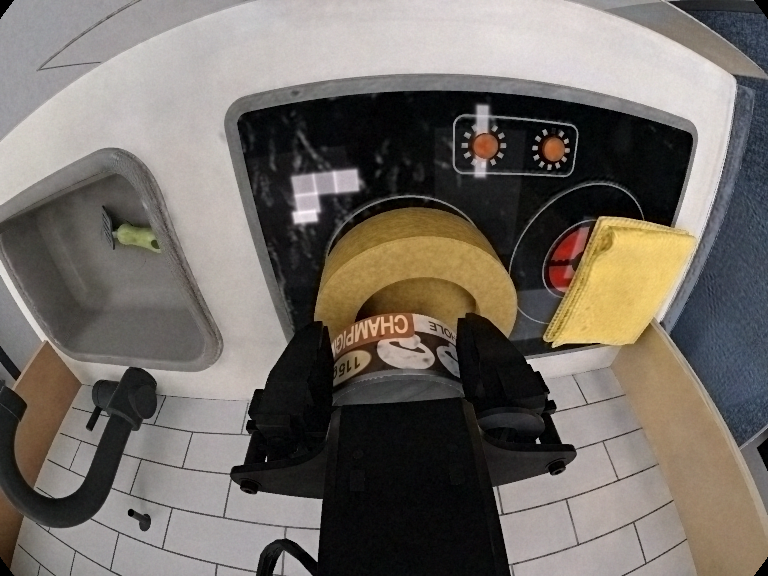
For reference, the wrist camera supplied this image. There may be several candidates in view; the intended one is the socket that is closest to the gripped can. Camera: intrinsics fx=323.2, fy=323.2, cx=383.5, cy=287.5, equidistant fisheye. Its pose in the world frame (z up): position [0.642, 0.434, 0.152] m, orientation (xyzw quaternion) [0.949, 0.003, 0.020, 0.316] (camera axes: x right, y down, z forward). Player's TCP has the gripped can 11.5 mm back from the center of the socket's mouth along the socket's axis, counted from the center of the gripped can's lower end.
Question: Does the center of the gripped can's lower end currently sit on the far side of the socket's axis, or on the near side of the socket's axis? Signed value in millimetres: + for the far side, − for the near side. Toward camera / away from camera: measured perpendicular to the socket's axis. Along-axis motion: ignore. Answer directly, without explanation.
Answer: 4.2
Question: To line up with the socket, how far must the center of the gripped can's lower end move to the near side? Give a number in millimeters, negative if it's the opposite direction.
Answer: 4.2
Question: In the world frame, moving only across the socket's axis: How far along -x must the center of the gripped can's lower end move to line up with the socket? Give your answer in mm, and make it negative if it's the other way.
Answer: -12.3
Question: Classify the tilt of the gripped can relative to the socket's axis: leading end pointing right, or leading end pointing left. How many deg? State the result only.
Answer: right, 0.6°
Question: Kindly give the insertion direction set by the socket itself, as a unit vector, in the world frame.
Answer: [0.00, 0.00, -1.00]
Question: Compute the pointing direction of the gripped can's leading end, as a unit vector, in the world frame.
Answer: [-0.01, 0.12, -0.99]
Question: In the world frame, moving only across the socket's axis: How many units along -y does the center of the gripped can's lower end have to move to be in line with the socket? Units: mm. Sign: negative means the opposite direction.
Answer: -6.1
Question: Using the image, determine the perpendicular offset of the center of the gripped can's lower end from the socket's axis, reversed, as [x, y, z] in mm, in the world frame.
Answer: [12.3, 6.1, 0.0]
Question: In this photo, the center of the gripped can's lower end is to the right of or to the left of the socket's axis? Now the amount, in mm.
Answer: left, 13.1 mm
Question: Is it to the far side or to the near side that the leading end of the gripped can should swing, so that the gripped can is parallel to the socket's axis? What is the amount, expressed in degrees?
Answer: far side, 6.8°
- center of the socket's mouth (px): (418, 329)
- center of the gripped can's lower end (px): (395, 355)
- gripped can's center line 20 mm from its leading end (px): (397, 391)
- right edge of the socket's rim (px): (480, 321)
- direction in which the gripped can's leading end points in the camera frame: [-0.04, -0.69, 0.72]
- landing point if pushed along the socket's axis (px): (393, 338)
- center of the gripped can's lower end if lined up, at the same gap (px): (421, 346)
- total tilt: 6.8°
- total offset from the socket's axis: 13.7 mm
